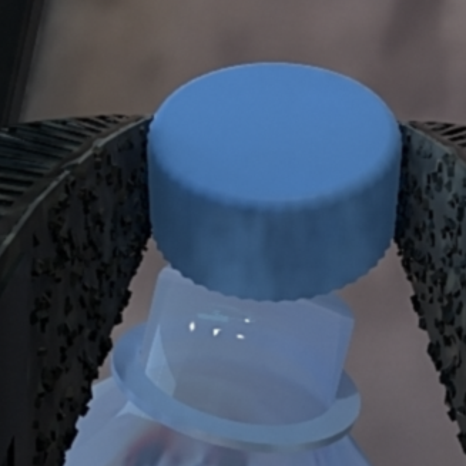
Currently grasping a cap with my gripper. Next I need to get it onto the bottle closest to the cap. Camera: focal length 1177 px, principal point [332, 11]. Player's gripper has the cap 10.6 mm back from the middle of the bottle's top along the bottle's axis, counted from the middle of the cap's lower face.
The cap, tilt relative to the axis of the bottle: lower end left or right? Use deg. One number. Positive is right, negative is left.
+10
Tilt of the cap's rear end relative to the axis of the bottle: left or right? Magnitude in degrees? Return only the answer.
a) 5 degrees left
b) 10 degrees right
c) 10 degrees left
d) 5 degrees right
c
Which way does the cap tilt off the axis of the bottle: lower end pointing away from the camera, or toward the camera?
away
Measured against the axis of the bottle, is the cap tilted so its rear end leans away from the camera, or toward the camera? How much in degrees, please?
21 degrees toward
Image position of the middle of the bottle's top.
[256, 297]
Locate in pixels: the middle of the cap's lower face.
[273, 217]
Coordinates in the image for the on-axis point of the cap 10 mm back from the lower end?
[274, 151]
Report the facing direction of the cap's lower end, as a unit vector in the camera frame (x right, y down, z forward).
[-0.04, 0.87, 0.48]
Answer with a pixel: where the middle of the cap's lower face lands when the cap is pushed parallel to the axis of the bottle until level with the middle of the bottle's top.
[254, 295]
